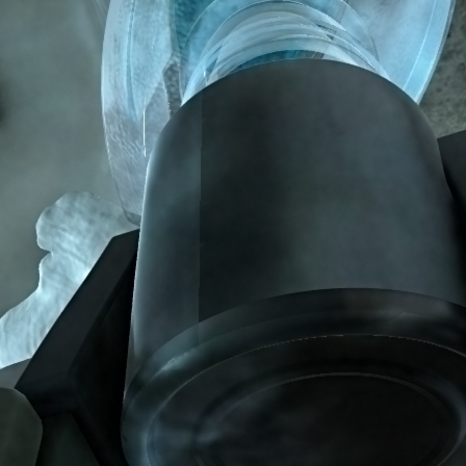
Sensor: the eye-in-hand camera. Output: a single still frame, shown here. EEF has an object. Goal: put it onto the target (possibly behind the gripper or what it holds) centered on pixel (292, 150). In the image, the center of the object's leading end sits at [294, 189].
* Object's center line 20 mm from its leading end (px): [307, 288]
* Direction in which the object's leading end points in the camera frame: [-0.05, -0.65, 0.76]
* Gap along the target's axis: 7 mm
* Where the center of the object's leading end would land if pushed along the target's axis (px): [290, 170]
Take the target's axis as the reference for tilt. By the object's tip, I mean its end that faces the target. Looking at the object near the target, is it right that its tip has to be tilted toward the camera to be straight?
No
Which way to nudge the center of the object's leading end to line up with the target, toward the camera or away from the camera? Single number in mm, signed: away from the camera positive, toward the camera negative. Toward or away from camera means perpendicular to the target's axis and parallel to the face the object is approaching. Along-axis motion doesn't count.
-3
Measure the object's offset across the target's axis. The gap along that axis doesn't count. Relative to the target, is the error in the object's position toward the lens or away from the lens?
Away from the lens
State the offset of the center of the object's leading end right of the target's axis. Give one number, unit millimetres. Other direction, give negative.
-1
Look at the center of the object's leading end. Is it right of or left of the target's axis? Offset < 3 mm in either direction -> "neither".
neither
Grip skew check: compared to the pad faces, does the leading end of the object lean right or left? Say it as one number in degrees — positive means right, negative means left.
-1
